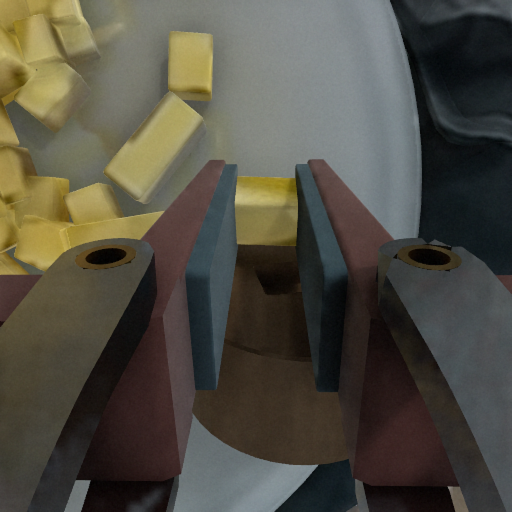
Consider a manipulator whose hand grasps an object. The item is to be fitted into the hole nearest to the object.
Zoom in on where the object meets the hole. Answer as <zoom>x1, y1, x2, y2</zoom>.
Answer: <zoom>130, 60, 410, 340</zoom>
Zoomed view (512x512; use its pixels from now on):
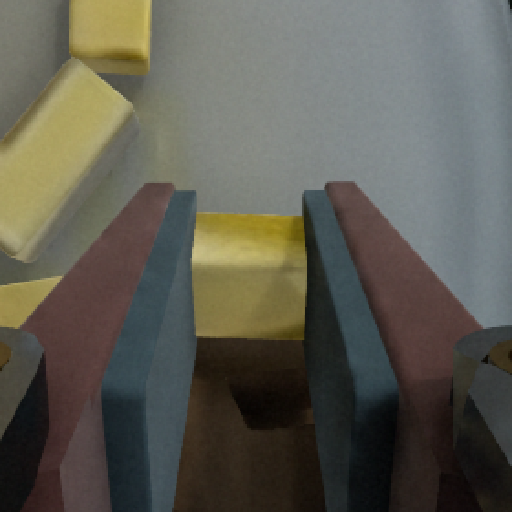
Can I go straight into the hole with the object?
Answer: Not yet. Swing the object's tail end 12° away from the camera, pivoting on its leading end. Roll it 15° counterclockwise, as seen from its tail end. Move the object 10.0 mm right and 4.7 mm towards the camera. Then push it straight in.
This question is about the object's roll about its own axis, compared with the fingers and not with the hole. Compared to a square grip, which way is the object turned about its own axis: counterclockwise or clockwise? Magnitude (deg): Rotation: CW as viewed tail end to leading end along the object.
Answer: 0°
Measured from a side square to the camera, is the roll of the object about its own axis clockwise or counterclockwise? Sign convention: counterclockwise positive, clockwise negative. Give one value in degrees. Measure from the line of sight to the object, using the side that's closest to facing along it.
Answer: 1
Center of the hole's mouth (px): (310, 393)
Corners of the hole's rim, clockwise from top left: (222, 376), (361, 361), (404, 412), (249, 431)
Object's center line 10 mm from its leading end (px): (244, 249)
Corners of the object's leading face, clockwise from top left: (173, 282), (310, 286), (316, 343), (166, 338)
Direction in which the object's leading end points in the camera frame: [-0.03, 0.77, 0.64]
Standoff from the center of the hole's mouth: 9.8 mm
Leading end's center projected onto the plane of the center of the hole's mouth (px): (239, 373)
